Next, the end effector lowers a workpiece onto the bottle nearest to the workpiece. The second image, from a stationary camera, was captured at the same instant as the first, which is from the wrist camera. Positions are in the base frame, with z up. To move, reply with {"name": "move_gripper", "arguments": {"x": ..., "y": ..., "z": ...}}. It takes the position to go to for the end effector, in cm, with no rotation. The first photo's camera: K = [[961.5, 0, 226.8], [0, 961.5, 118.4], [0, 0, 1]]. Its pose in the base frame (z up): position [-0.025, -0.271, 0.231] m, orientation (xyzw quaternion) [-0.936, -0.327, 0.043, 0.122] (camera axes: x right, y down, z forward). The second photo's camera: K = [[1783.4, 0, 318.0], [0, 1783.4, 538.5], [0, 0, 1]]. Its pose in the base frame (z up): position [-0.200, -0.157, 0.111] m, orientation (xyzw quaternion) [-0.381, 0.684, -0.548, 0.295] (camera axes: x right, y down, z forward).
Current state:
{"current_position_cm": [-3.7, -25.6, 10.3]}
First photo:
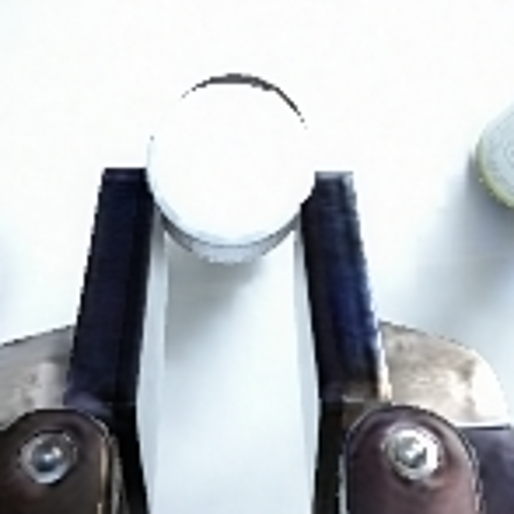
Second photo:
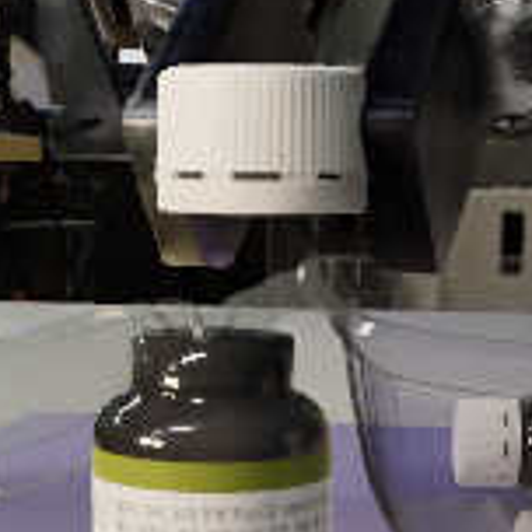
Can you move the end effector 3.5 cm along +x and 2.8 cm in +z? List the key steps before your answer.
Now at [-3.7, -25.6, 10.3]
Move by [3.5, 0.0, 2.8]
x: -3.7 + 3.5 = -0.2
y: -25.6 + 0.0 = -25.6
z: 10.3 + 2.8 = 13.1
Answer: {"name": "move_gripper", "arguments": {"x": -0.2, "y": -25.6, "z": 13.1}}
